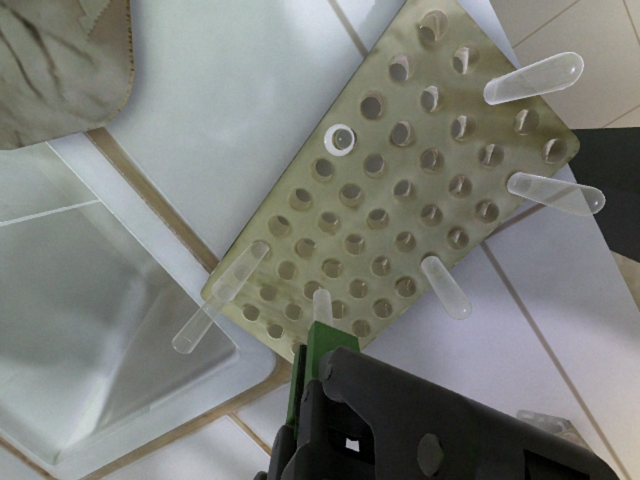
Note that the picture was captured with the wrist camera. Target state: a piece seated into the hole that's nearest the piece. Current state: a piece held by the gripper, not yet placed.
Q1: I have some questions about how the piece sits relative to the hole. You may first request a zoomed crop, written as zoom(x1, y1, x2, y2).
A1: zoom(260, 250, 360, 350)
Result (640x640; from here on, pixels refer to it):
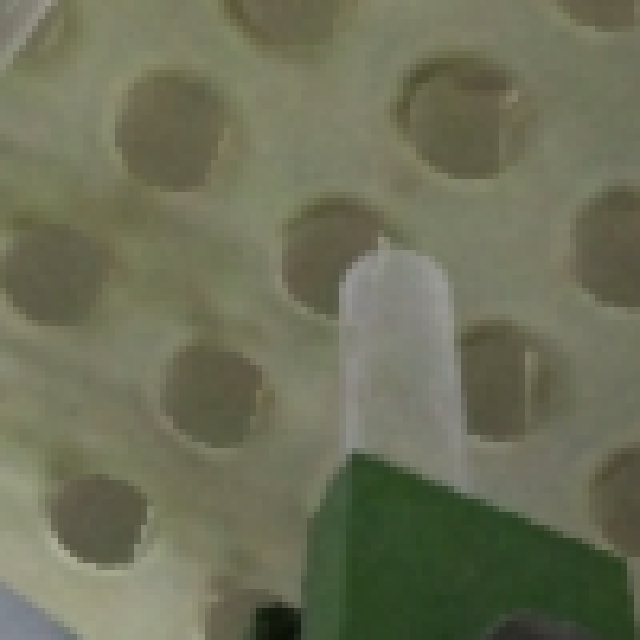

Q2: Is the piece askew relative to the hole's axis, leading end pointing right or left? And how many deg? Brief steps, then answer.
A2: Leading end at (394, 294)
20 mm back along its center line: (401, 411)
If it were straight, that would be at (374, 408)
The difference has a component of 27.0 px right
At about 11.0 px/mm, that's 27.0 / 11.0 = 2.5 mm
Its tail end leans asin(2.5 / 20) = 7° that way, so its leading end points left
Answer: left, 7°

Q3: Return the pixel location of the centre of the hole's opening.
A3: (338, 266)

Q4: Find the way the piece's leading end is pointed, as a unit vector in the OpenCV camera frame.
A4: [-0.03, -0.35, 0.94]

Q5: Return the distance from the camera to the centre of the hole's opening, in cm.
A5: 19.1 cm

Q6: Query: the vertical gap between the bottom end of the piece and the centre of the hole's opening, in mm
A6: 1.3 mm

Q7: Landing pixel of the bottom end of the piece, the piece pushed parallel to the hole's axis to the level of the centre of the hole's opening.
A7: (395, 288)
